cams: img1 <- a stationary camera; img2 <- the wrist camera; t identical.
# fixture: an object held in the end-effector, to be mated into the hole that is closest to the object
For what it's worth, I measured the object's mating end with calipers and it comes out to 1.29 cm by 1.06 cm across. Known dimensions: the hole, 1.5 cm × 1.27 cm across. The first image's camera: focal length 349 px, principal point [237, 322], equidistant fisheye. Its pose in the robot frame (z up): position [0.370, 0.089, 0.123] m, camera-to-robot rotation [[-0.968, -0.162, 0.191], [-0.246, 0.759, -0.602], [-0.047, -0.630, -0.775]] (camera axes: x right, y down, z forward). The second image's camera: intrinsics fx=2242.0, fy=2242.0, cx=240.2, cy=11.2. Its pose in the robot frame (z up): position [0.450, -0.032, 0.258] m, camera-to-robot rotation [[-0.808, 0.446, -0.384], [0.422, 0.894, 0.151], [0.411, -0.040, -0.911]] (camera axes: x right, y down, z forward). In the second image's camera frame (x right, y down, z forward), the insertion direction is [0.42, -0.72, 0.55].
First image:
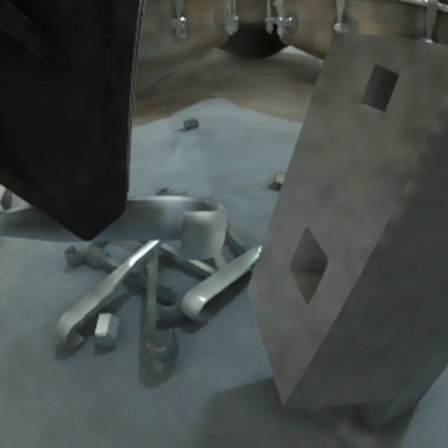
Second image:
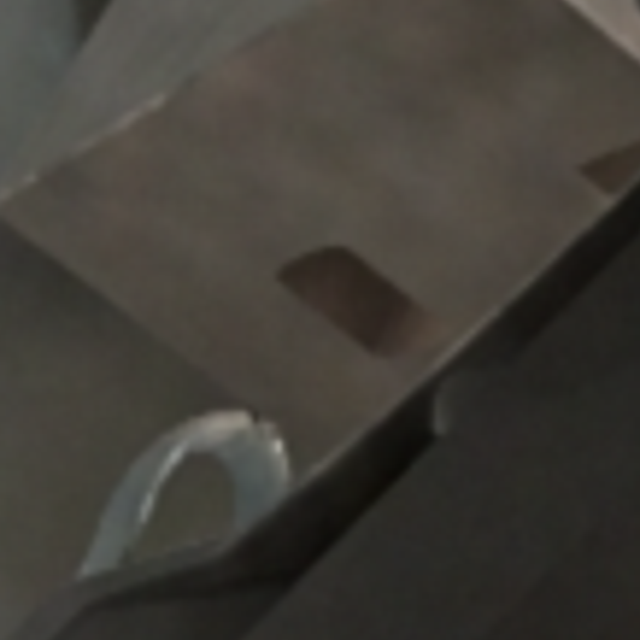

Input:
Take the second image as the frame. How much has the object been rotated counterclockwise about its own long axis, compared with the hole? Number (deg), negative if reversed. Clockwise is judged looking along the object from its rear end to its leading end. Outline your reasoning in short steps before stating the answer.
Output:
Across its leading end, its midline runs from [206, 406] to [276, 449]
Matched to the hole, that would run from [209, 404] to [273, 451]
So it's rolled about 9° counterclockwise
Answer: 9
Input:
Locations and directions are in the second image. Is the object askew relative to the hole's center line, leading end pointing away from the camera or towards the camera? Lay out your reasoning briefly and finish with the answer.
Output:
If it were straight, the object would be seen about 66° from end-on
It's seen about 69° from end-on
Its rear end leans 69 - 66 = 3° away from the camera, so its leading end points towards the camera
Answer: towards
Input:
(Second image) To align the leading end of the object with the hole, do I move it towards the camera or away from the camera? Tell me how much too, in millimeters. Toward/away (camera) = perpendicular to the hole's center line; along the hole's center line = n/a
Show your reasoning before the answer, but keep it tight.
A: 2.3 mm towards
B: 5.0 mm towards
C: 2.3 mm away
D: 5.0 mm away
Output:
The second image: leading end at [241, 428], hole at [360, 303]
The first image: leading end at [224, 229], hole at [307, 264]
Let g be the gap along the axis, d the offset away from the second image's camera, and s the offset to the right in the second image
s ≈ -4.6 mm
In the second image it looks 14.4 mm out along the axis: 0.88 g + 0.48 d + 0.01 s = 14.4
In the first image it looks -5.7 mm across the axis (down is positive): 0.98 d + 0.18 s = -5.7
Solving: g = 19.1 mm, d = -5.0 mm
Answer: D
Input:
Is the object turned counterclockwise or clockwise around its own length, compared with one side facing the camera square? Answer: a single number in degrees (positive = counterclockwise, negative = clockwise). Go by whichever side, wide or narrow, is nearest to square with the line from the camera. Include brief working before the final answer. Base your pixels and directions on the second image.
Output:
Across its leading end, its midline runs from [206, 406] to [276, 449]
Square to the camera, that would run from [204, 408] to [279, 447]
So it's rolled about 12° clockwise
Answer: -12
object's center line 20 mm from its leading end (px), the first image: [130, 226]
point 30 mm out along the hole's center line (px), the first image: [173, 251]
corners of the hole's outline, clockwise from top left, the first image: [305, 224], [330, 261], [307, 307], [288, 267]
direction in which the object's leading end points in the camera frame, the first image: [0.96, -0.02, 0.28]
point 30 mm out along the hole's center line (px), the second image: [225, 578]
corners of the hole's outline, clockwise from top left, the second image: [265, 271], [337, 239], [458, 335], [382, 363]
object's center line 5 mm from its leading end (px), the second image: [216, 477]
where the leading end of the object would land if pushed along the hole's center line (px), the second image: [328, 257]
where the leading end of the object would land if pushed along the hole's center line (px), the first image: [302, 239]
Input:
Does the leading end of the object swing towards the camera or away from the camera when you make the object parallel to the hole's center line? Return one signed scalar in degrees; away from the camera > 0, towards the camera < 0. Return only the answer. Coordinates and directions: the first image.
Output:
0
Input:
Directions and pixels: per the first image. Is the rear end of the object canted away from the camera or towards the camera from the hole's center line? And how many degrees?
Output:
0 degrees
